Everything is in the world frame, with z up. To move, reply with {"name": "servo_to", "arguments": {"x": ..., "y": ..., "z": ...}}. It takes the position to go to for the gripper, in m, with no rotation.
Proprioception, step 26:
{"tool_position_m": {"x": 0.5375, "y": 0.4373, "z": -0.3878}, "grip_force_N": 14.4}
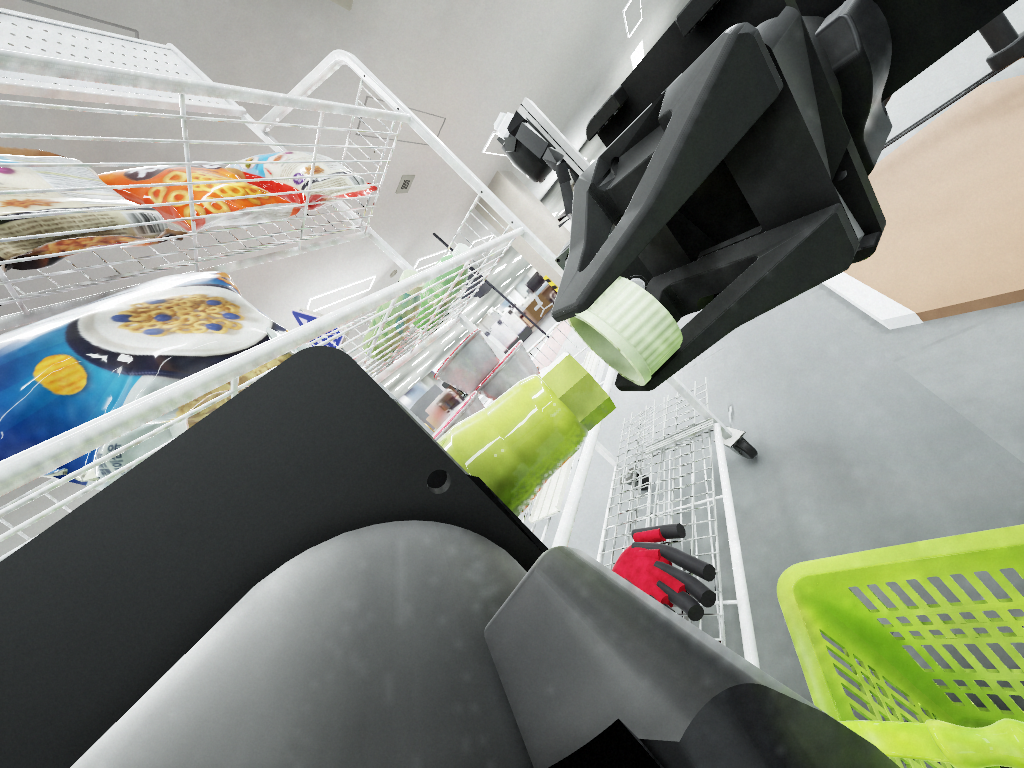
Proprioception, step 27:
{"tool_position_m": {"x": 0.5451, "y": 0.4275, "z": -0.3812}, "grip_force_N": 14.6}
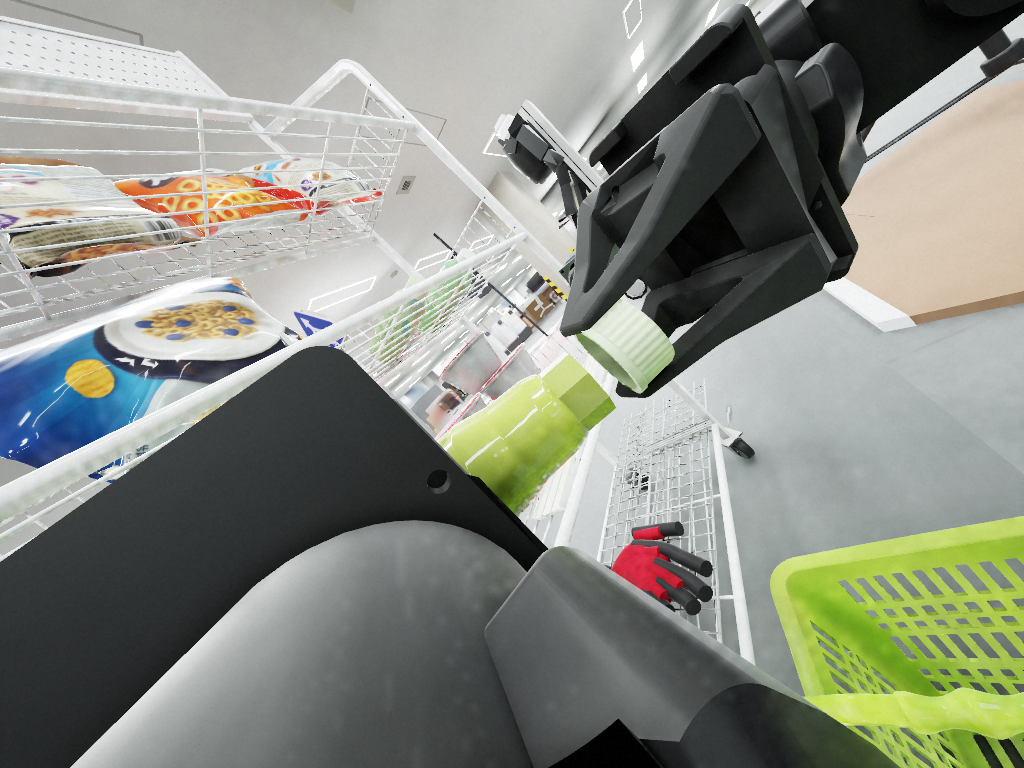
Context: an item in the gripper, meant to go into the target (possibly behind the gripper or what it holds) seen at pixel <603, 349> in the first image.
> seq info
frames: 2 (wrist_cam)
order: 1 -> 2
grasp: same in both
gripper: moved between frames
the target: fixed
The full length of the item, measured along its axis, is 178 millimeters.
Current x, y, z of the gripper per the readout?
{"x": 0.5451, "y": 0.4275, "z": -0.3812}
